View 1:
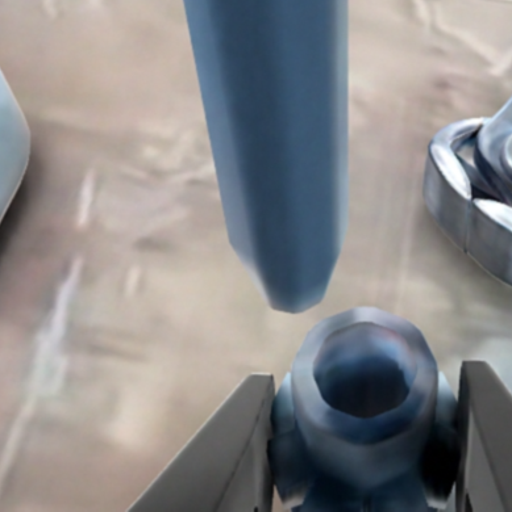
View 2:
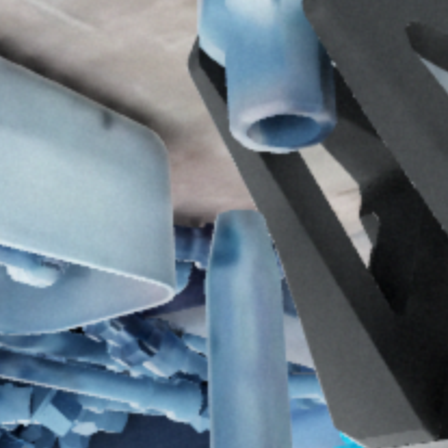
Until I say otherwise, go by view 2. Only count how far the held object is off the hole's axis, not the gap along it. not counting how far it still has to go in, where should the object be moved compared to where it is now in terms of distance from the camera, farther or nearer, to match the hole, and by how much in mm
nearer, 2.5 mm
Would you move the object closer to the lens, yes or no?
Yes
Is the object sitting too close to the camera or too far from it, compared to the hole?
Too far
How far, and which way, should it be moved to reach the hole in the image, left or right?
7.1 mm right
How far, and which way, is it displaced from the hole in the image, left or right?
7.1 mm left
